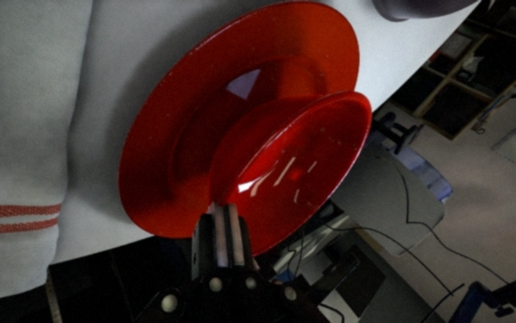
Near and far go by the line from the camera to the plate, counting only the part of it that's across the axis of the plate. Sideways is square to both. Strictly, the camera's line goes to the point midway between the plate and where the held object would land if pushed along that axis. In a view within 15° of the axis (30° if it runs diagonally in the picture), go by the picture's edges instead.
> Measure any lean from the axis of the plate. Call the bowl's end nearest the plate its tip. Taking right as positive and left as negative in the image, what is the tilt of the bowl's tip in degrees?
-4°
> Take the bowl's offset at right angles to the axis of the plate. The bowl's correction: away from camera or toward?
Away from the camera.
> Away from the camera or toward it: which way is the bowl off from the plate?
toward
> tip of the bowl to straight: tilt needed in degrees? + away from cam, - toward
-4°
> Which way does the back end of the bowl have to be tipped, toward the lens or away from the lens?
Away from the lens
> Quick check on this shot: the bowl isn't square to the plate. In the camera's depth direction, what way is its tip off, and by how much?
Away from the camera, 4°
